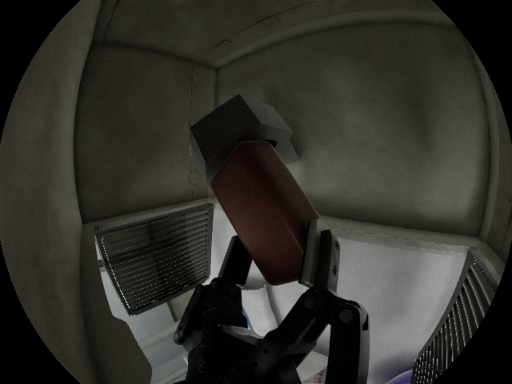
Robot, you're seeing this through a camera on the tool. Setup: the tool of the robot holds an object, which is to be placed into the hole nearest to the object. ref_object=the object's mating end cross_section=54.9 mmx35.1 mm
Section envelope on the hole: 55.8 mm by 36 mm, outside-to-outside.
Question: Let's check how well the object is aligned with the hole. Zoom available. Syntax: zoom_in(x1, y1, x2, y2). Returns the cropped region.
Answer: zoom_in(130, 70, 330, 270)
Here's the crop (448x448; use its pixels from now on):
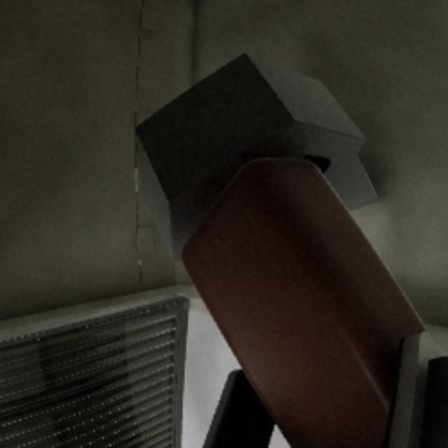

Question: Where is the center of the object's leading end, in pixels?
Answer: (238, 201)

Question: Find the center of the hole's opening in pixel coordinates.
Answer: (267, 201)

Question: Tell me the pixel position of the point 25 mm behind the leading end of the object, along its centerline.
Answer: (274, 260)

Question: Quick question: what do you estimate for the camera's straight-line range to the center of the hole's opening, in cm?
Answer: 16.1 cm

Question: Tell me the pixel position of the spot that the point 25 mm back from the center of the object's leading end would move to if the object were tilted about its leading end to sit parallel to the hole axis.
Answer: (271, 261)

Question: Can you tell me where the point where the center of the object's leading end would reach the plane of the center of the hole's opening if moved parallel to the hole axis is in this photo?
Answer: (234, 195)

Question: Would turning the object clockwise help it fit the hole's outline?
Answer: Yes.

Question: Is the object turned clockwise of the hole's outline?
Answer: No.

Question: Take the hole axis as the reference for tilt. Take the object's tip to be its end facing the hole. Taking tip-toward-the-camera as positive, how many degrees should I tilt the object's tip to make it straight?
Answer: -2 degrees

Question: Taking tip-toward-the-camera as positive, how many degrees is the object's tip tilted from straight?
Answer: 2 degrees

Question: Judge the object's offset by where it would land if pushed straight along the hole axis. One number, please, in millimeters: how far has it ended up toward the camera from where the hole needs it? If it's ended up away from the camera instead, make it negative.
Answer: +19.1 mm

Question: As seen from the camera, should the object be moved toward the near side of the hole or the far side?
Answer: far

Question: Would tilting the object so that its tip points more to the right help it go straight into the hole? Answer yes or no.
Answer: yes
